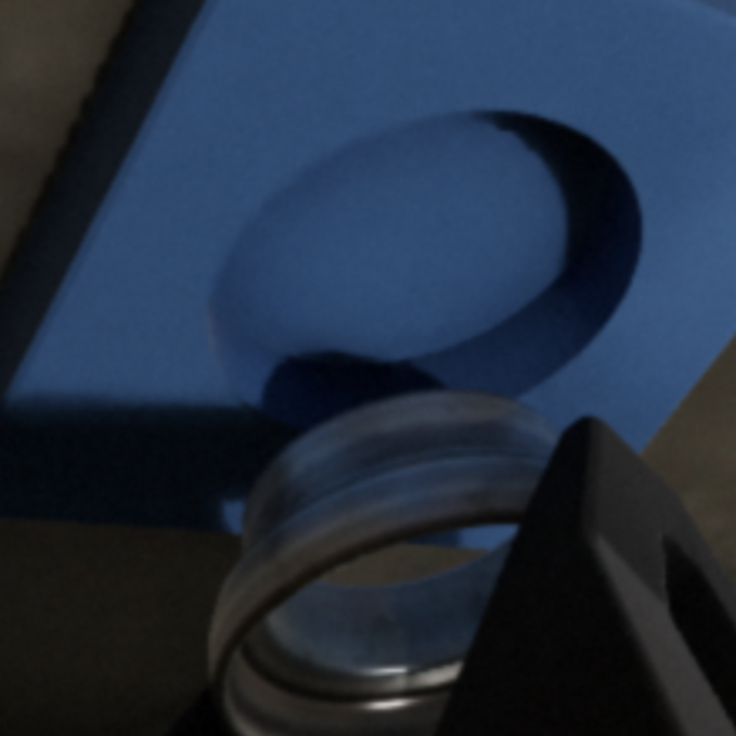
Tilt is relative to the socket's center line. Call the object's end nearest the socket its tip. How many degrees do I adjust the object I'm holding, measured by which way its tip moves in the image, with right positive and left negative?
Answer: -4°
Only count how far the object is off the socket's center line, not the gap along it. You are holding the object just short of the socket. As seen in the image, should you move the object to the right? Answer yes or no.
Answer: Yes
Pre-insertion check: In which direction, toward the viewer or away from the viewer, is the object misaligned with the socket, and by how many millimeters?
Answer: Away from the viewer, 19 mm
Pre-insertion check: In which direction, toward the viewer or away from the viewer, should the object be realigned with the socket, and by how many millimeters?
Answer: Toward the viewer, 19 mm
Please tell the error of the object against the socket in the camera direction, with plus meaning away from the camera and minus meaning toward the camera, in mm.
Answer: +19 mm
